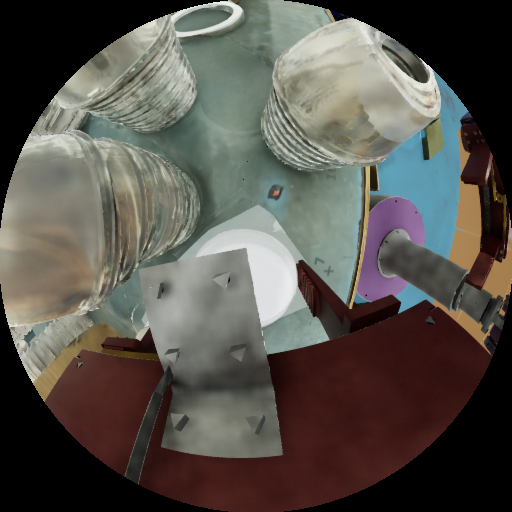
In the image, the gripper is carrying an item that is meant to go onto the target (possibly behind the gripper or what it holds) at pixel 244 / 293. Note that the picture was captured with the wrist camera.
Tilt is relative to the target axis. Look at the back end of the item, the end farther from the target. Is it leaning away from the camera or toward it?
Away
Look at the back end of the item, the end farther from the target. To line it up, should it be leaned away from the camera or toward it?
Toward it
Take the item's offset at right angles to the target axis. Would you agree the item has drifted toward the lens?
Yes
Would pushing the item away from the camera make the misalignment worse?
No
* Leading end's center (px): [244, 283]
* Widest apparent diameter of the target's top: 99 px
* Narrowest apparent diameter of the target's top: 86 px
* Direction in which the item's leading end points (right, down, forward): [-0.05, -0.35, 0.93]
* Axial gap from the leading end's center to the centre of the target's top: 7 mm
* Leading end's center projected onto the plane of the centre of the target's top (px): [244, 279]
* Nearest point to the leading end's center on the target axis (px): [244, 297]
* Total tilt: 2°
